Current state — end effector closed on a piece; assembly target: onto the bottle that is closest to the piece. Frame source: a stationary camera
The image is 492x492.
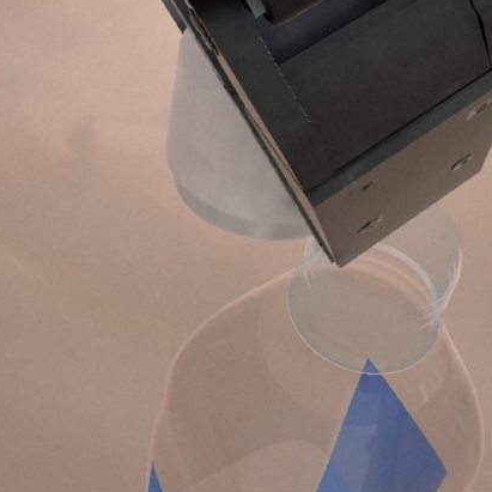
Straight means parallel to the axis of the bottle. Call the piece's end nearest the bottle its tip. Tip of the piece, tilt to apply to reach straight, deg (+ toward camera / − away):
-5°

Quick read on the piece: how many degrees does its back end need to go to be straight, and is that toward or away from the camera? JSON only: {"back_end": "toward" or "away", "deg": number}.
{"back_end": "toward", "deg": 5}

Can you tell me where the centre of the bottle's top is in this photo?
[388, 240]

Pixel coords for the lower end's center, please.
[266, 179]

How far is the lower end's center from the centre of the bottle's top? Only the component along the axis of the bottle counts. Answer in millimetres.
7 mm

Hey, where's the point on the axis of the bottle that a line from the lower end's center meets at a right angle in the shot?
[399, 209]

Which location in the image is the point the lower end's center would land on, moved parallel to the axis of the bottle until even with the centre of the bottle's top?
[259, 211]
